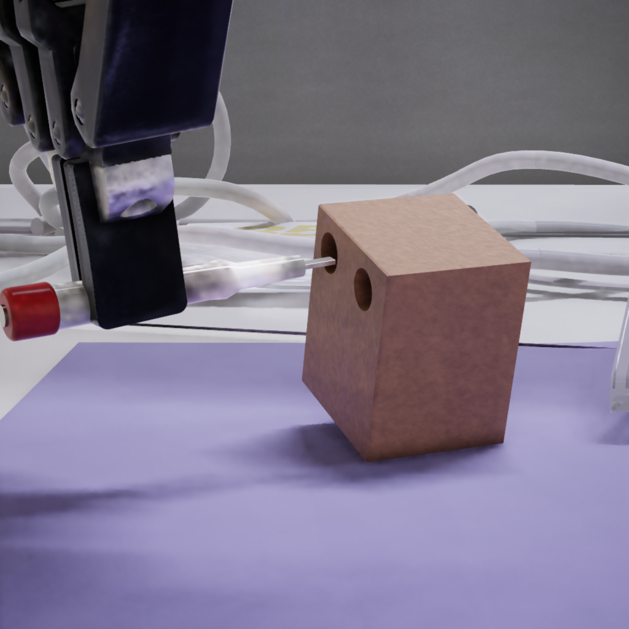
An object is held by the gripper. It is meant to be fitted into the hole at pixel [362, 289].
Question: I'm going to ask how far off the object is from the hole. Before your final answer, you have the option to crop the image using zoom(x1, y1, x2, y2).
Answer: zoom(180, 150, 410, 380)
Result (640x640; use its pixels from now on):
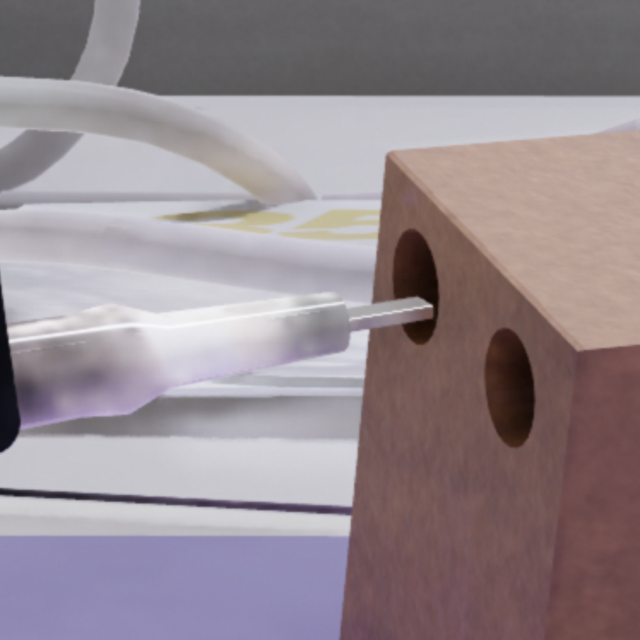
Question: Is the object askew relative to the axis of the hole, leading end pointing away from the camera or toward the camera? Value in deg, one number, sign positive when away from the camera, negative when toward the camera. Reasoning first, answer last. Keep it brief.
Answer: Leading end at (426, 307)
30 mm back along its center line: (102, 361)
If it were straight, that would be at (94, 338)
The difference has a component of 4.6 px toward the camera
At about 3.97 px/mm, that's 4.6 / 3.97 = 1.2 mm
Its rear end leans asin(1.2 / 30) = 2° that way, so its leading end points away from the camera
=> +2
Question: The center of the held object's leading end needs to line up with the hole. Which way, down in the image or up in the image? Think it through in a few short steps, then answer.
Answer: Leading end at (426, 307), hole at (509, 387)
Gap along the axis ≈ 4.8 mm
Pushed straight in, it lands at (477, 302)
Its miss has a component of 88.3 px up in the image
Scale that way ≈ 11.72 px/mm
Offset = 88.3 / 11.72 = 7.5 mm
=> down
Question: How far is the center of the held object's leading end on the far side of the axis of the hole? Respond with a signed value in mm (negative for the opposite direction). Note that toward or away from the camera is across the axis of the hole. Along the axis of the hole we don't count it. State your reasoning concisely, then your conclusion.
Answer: Leading end at (426, 307), hole at (509, 387)
Gap along the axis ≈ 4.8 mm
Pushed straight in, it lands at (477, 302)
Its miss has a component of 23.3 px away from the camera
Scale that way ≈ 4.7 px/mm
Offset = 23.3 / 4.7 = 5.0 mm
=> +5.0
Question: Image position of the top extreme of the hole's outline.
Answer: (503, 327)
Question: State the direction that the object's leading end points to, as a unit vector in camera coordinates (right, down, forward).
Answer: [0.90, -0.16, 0.41]
